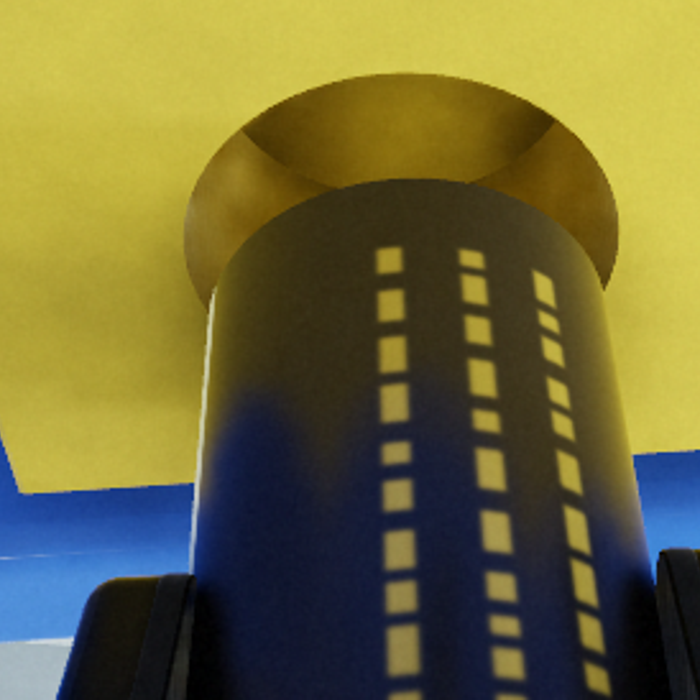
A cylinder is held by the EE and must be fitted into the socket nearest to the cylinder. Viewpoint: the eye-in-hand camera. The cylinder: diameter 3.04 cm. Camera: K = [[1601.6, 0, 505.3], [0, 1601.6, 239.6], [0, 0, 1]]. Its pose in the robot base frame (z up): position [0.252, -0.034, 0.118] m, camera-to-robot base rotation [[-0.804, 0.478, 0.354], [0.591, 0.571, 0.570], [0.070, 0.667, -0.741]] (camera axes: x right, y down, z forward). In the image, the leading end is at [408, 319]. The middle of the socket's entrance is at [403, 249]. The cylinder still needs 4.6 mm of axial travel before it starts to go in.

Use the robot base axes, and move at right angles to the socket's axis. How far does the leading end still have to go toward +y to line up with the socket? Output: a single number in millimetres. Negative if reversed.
-3
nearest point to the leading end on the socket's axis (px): [405, 290]
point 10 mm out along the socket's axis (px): [406, 340]

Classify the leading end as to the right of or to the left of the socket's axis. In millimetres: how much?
0 mm
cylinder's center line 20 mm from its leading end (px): [418, 527]
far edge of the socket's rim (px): [408, 396]
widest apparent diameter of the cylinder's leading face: 393 px
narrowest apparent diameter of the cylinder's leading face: 277 px

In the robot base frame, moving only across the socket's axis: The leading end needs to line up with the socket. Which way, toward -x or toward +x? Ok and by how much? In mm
2 mm -x

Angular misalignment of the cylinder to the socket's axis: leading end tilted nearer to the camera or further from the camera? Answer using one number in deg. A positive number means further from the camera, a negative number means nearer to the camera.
-1

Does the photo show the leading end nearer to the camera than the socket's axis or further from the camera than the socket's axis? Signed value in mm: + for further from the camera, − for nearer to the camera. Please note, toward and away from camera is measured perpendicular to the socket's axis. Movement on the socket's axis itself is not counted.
3

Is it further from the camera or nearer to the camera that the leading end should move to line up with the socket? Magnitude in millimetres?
3 mm nearer
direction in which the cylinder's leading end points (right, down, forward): [-0.08, -0.67, 0.73]

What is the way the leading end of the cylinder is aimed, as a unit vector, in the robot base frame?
[0.00, -0.01, -1.00]
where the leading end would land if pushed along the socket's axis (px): [407, 278]

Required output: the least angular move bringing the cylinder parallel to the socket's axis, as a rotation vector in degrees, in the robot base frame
[1, 0, 0]
